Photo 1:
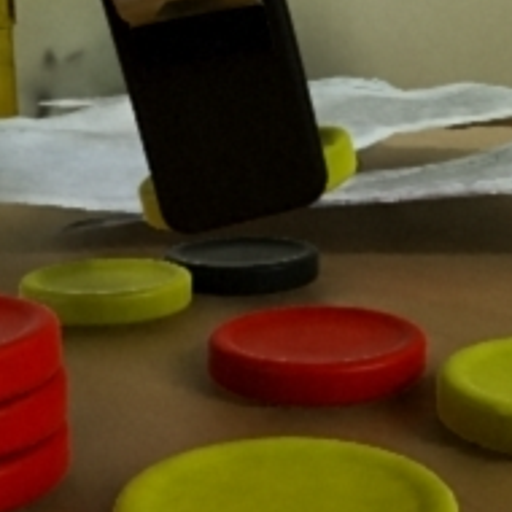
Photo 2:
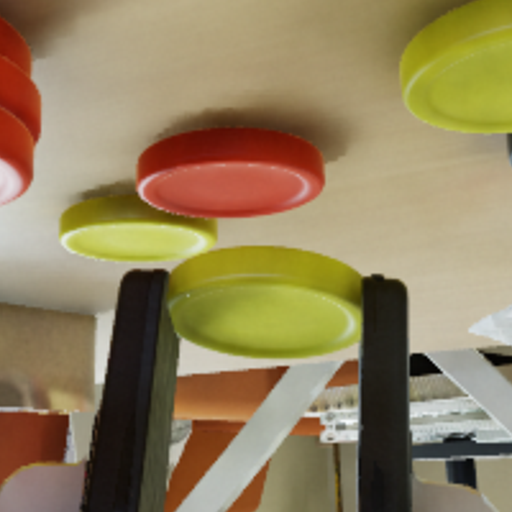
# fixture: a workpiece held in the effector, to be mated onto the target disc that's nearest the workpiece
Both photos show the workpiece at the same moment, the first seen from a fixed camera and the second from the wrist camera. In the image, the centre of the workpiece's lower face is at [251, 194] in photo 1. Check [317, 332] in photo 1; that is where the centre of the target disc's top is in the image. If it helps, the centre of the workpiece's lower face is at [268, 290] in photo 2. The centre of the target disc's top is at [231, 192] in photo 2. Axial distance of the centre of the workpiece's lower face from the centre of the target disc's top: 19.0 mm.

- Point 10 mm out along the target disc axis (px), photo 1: [317, 262]
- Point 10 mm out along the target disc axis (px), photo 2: [233, 250]
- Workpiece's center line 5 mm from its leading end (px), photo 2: [266, 320]
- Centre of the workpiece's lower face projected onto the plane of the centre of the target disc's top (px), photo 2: [263, 173]
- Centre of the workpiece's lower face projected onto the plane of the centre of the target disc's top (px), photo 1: [254, 322]
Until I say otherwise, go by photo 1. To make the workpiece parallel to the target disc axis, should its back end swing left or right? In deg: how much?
Right, 12°
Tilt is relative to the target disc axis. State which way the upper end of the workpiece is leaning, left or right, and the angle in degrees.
Left, 12 degrees
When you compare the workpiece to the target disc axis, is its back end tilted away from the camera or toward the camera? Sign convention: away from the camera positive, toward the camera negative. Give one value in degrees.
-5
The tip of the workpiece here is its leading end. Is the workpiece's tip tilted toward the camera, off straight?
No.
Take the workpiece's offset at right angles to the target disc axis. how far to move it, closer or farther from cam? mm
closer, 5.5 mm
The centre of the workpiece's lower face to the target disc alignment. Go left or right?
Right
